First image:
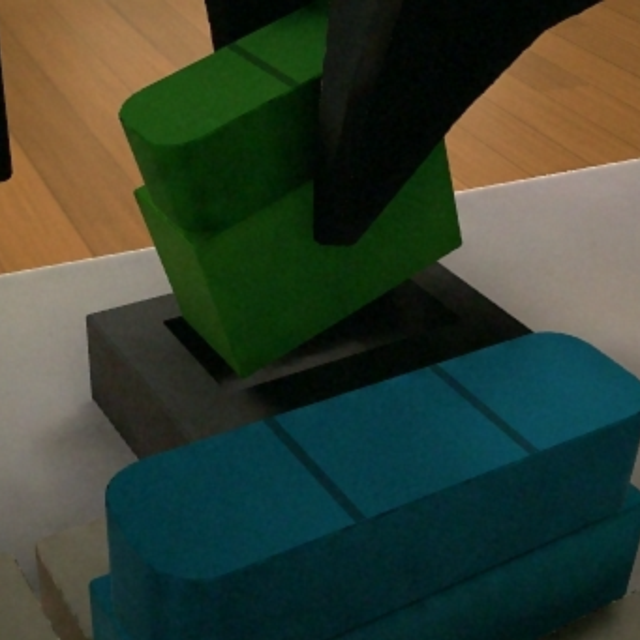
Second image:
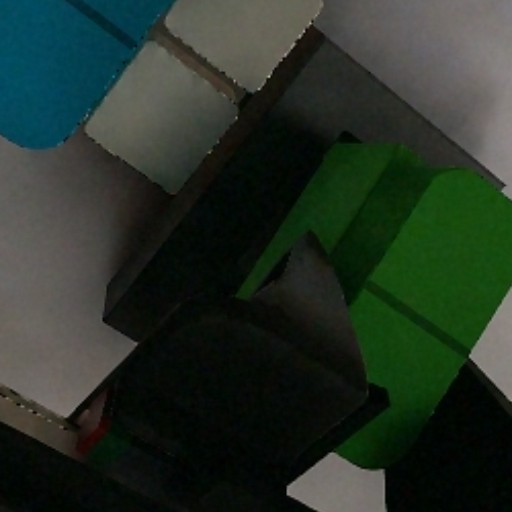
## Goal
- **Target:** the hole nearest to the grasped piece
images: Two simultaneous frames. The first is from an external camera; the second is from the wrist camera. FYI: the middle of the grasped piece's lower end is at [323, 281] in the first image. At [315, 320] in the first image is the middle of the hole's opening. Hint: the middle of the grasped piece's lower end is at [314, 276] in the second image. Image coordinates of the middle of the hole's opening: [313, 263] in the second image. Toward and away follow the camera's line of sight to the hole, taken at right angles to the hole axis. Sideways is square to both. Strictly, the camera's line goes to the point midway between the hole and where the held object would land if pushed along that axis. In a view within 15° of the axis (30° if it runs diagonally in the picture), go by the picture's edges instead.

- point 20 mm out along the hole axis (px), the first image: [319, 248]
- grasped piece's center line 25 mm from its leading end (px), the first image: [298, 196]
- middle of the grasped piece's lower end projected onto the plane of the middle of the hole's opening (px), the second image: [306, 258]
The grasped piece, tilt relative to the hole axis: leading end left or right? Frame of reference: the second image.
left
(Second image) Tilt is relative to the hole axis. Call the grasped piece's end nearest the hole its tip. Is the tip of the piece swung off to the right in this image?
No.
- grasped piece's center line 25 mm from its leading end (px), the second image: [352, 292]
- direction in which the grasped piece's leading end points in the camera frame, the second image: [-0.34, -0.13, 0.93]
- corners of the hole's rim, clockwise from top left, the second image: [344, 128], [440, 203], [286, 384], [188, 322]
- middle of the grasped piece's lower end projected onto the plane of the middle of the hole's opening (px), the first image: [320, 325]
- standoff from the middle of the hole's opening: 12.3 mm
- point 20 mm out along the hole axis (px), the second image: [326, 294]
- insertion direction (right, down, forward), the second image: [-0.15, -0.38, 0.91]
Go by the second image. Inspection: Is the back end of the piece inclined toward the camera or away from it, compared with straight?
The back end is inclined 9° toward the camera.
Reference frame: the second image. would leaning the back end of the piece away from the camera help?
yes
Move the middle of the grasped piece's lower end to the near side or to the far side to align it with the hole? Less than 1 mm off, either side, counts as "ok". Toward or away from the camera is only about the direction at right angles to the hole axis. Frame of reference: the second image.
far side
